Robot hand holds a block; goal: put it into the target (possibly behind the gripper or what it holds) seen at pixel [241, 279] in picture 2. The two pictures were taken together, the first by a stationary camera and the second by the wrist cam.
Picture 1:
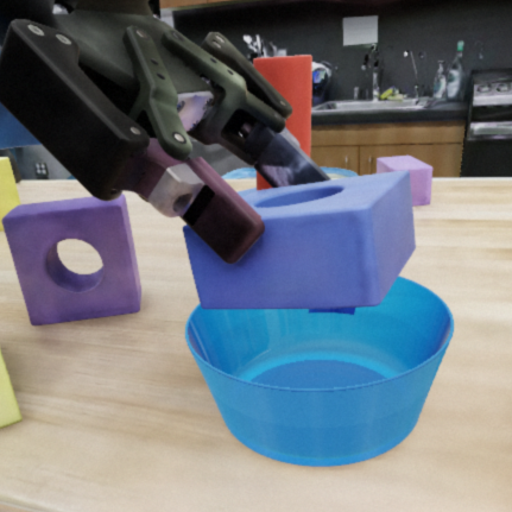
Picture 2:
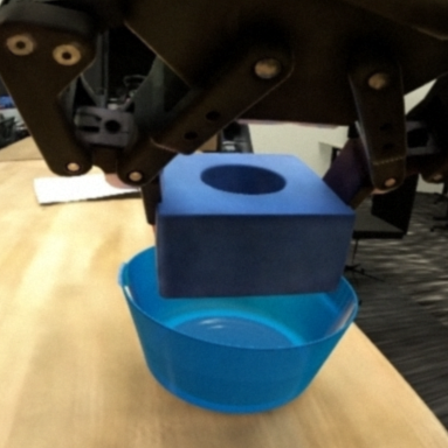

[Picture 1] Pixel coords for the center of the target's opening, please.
(315, 317)
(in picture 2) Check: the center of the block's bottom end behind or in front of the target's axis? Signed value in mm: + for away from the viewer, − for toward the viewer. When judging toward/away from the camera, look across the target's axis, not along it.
-3.0
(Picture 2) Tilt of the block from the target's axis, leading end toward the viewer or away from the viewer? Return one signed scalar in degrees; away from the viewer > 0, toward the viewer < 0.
9
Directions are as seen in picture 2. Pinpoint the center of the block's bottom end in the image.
(235, 250)
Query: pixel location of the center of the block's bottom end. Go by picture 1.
(314, 279)
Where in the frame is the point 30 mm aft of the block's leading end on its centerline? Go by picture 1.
(303, 213)
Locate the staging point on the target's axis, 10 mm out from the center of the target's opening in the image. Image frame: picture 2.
(244, 261)
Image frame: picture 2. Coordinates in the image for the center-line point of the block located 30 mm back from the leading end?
(240, 191)
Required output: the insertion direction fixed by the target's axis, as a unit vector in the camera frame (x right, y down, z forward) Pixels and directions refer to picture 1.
[0.08, 0.88, 0.47]
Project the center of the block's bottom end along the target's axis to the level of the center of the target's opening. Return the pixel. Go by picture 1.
(315, 311)
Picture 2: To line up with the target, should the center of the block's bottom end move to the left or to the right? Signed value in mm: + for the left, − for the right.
-4.7
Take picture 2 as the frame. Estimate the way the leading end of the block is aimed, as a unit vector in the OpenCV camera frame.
[0.02, 0.86, 0.51]
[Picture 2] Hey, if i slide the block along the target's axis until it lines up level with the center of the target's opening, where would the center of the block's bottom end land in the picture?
(232, 280)
